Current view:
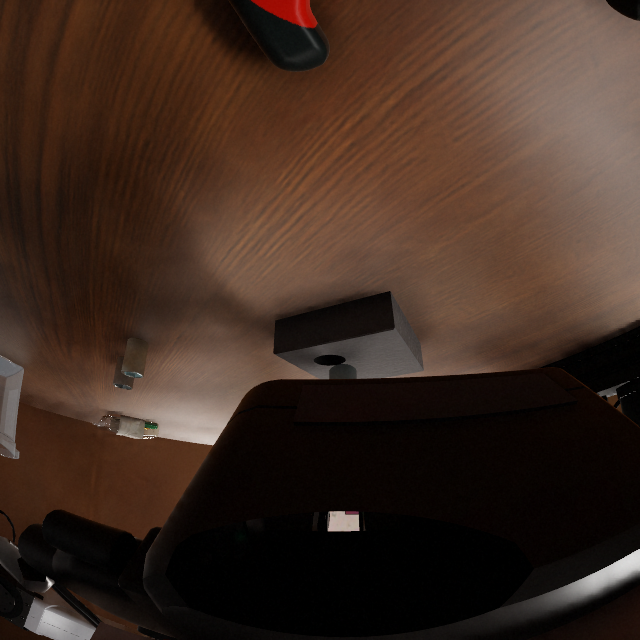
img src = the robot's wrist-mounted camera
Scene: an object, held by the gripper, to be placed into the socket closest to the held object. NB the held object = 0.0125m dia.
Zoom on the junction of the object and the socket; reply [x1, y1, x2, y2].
[290, 300, 390, 400]
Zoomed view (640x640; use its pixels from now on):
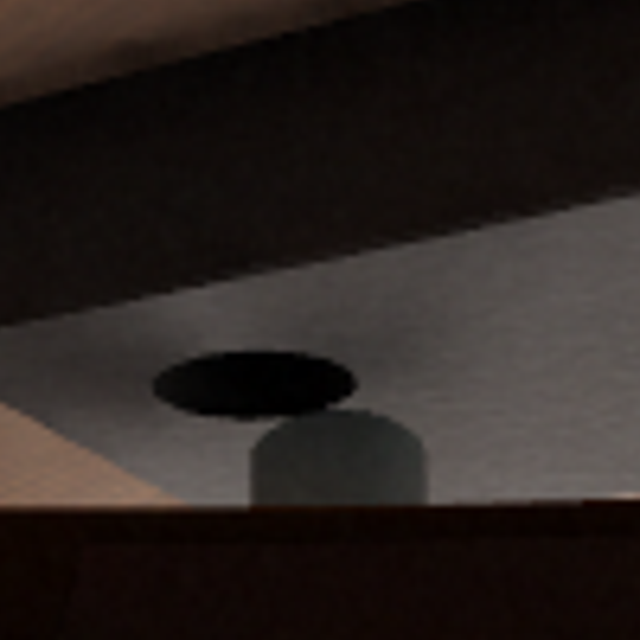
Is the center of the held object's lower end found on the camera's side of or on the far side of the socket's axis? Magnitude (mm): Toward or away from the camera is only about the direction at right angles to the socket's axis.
camera's side, 0.1 mm
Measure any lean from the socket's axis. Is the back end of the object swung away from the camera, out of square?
No
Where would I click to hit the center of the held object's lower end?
(338, 450)
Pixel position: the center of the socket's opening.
(254, 387)
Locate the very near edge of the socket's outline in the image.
(251, 350)
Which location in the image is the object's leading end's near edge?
(338, 406)
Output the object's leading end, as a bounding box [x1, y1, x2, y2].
[250, 406, 425, 492]
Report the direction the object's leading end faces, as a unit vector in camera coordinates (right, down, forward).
[0.02, -0.78, 0.63]
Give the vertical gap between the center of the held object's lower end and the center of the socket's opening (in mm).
5.0 mm
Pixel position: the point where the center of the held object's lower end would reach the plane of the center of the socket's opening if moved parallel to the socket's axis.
(336, 384)
